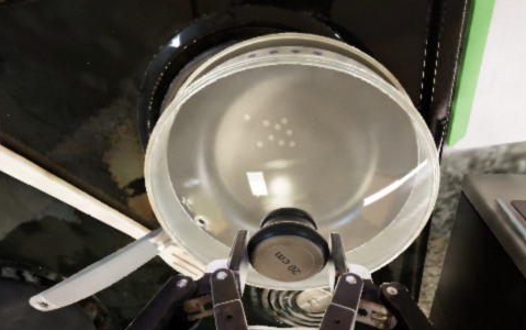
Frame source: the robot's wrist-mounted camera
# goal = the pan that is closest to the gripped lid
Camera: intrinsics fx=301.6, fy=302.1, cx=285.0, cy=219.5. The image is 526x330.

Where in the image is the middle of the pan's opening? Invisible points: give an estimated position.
(290,182)
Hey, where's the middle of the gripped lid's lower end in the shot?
(290,184)
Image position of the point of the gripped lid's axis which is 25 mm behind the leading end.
(289,204)
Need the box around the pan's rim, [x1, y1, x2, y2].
[163, 39, 420, 265]
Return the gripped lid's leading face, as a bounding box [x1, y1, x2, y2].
[165, 46, 419, 262]
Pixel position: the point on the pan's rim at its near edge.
(295,38)
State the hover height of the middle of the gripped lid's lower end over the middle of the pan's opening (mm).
8.6
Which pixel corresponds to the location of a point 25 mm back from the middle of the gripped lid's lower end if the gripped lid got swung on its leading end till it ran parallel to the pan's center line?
(290,202)
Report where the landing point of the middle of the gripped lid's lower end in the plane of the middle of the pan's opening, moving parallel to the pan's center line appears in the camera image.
(290,178)
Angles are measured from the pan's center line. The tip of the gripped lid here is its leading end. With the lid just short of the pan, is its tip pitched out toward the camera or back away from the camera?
Out toward the camera
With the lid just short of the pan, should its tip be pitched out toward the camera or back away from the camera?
Back away from the camera
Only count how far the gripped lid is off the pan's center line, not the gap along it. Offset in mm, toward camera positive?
3.5 mm
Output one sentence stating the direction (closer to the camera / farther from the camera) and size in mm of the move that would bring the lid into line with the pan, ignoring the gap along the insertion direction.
Move it 3.5 mm farther from the camera.
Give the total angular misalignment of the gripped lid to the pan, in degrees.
3
